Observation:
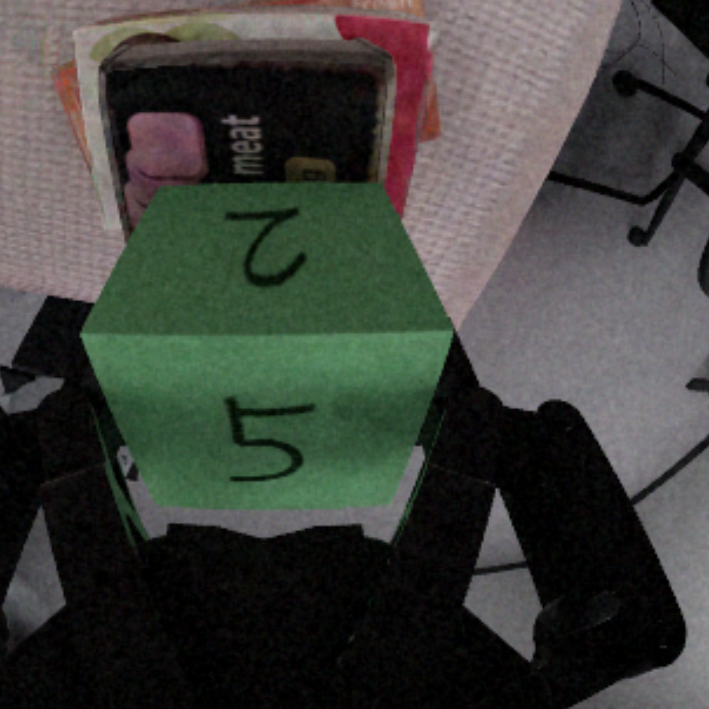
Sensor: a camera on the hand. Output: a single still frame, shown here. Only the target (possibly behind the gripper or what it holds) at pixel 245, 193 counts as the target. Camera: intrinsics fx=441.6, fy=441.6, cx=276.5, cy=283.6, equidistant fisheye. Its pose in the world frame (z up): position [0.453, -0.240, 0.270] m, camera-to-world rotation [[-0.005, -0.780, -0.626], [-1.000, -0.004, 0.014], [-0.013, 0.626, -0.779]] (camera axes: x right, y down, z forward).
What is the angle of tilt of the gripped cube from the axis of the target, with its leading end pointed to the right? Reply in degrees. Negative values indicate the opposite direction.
0
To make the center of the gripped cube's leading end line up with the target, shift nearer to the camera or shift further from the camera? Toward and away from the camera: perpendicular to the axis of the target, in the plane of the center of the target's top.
Nearer
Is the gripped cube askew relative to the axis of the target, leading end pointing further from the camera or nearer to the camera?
Further
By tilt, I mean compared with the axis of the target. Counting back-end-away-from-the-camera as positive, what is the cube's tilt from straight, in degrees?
-4 degrees
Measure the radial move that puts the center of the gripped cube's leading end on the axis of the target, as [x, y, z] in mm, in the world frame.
[28.4, 8.1, 0.0]
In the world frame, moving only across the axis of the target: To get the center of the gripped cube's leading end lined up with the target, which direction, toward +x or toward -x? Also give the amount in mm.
+x, 28 mm
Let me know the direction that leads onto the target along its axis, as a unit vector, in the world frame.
[0.00, 0.00, -1.00]
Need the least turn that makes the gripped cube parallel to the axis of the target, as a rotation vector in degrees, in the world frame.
[-1, -3, 0]
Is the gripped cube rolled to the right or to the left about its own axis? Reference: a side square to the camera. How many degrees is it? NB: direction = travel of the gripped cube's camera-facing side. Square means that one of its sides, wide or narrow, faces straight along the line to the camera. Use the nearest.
Left, 2°
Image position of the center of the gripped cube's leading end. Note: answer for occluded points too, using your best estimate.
(271, 275)
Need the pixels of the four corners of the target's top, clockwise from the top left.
(94, 85), (397, 77), (370, 287), (135, 286)
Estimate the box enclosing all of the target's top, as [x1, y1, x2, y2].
[94, 77, 397, 287]
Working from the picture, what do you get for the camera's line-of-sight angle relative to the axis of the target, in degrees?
27°
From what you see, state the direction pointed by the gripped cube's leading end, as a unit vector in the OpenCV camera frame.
[0.00, -0.58, 0.82]
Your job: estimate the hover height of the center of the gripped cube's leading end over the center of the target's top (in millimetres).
6 mm
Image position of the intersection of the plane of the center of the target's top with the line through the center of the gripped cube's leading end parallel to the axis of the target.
(272, 264)
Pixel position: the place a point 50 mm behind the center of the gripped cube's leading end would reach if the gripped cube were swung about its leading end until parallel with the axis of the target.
(267, 392)
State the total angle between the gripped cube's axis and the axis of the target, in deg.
4°
